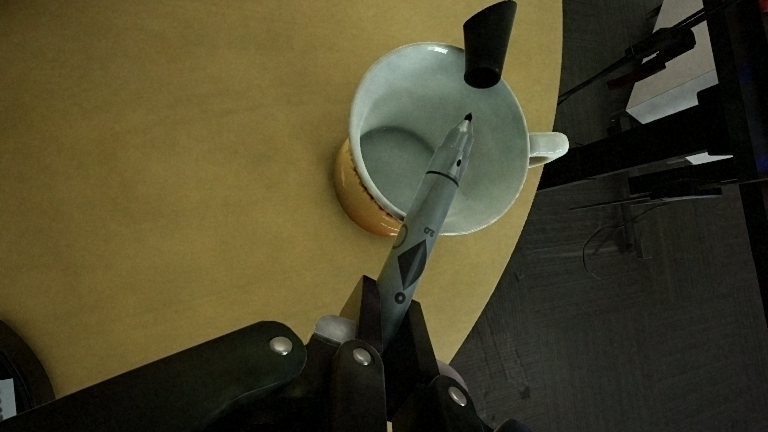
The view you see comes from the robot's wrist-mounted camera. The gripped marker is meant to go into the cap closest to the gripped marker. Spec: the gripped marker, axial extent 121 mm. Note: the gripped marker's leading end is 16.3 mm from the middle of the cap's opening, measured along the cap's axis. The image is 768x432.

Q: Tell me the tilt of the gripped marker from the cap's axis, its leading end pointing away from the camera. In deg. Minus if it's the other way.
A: +7

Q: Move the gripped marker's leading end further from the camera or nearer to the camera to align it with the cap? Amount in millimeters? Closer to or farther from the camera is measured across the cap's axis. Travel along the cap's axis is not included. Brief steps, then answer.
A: Leading end at (471, 111), cap at (481, 77)
Gap along the axis ≈ 16.3 mm
Pushed straight in, it lands at (478, 79)
Its miss has a component of 2.3 px further from the camera
Scale that way ≈ 1.51 px/mm
Offset = 2.3 / 1.51 = 1.5 mm
Final answer: nearer, 1.5 mm

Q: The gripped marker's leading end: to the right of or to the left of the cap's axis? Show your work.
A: Leading end at (471, 111), cap at (481, 77)
Gap along the axis ≈ 16.3 mm
Pushed straight in, it lands at (478, 79)
Its miss has a component of 3.2 px to the left
Scale that way ≈ 2.27 px/mm
Offset = 3.2 / 2.27 = 1.4 mm
Final answer: left

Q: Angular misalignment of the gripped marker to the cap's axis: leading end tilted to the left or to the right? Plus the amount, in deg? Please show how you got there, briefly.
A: Leading end at (471, 111)
50 mm back along its center line: (429, 208)
If it were straight, that would be at (448, 218)
The difference has a component of 20.0 px to the left
At about 2.43 px/mm, that's 20.0 / 2.43 = 8.2 mm
Its tail end leans asin(8.2 / 50) = 9° that way, so its leading end points to the right
Final answer: right, 9°

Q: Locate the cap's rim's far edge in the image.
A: (479, 87)

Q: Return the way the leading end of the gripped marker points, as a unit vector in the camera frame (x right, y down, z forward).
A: [0.42, -0.88, 0.22]

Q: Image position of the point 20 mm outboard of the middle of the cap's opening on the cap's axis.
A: (473, 117)

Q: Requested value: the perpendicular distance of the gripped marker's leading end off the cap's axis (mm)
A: 2.1 mm
